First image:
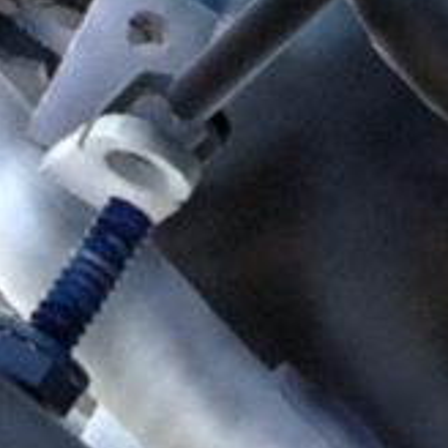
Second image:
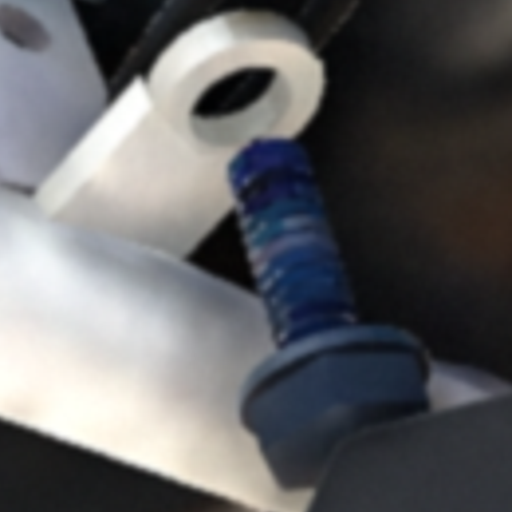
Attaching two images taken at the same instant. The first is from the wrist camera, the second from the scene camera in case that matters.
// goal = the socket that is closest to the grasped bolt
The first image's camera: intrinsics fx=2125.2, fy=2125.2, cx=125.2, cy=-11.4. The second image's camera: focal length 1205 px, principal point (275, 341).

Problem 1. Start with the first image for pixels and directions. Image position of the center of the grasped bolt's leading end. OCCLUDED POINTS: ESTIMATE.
(131, 213)
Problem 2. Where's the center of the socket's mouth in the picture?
(136, 170)
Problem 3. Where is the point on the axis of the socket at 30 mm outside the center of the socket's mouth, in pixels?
(6, 428)
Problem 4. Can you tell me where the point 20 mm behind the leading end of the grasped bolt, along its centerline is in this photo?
(24, 375)
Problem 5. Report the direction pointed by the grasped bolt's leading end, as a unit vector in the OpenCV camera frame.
[0.53, -0.75, 0.40]
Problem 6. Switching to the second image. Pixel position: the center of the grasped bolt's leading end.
(267, 167)
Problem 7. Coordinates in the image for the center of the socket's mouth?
(242, 107)
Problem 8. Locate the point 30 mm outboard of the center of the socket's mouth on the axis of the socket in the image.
(431, 485)
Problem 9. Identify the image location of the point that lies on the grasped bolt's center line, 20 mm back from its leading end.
(344, 423)
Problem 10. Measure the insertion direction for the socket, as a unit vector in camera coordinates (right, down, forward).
[-0.36, -0.79, 0.50]
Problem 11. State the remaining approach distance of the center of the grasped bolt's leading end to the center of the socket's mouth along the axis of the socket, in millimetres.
3.7 mm
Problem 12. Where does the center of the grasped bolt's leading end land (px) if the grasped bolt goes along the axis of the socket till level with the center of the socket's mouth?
(248, 128)
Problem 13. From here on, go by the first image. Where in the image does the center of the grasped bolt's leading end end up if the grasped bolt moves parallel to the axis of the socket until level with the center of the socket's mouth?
(146, 183)
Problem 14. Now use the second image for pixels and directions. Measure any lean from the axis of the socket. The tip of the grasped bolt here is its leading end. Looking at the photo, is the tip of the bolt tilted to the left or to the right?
To the right.
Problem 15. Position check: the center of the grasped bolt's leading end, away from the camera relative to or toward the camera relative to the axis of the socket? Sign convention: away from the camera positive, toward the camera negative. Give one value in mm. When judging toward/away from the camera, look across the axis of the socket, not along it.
2.2
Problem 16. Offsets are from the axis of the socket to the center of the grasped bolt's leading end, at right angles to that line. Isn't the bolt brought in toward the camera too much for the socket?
No
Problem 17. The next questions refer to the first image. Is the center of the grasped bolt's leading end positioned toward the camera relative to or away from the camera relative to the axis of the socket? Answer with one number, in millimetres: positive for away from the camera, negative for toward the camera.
1.7
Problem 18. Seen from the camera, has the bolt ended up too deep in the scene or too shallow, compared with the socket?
Too deep
